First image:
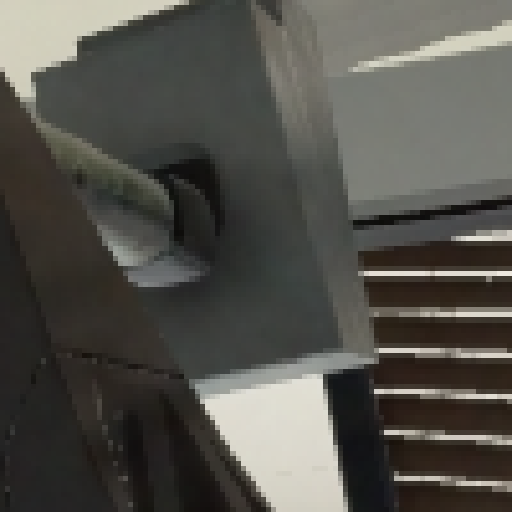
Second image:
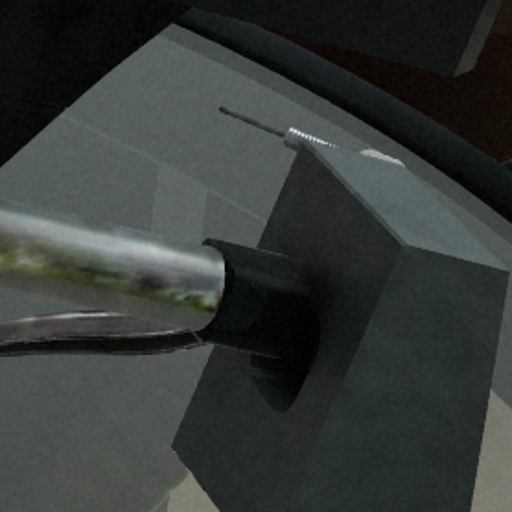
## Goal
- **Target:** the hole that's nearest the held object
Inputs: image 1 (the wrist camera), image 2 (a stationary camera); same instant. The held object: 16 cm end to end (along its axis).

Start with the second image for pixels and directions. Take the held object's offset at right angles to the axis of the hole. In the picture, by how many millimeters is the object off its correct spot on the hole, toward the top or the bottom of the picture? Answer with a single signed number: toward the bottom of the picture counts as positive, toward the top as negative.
-6.1 mm
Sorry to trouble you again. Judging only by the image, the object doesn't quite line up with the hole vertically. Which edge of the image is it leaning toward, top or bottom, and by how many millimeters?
Top, 6.1 mm
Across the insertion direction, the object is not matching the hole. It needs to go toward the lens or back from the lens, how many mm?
Back from the lens, 1.7 mm.
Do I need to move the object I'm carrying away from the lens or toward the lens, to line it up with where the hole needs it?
I need to move it away from the lens.
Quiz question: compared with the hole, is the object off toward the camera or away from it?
Toward it
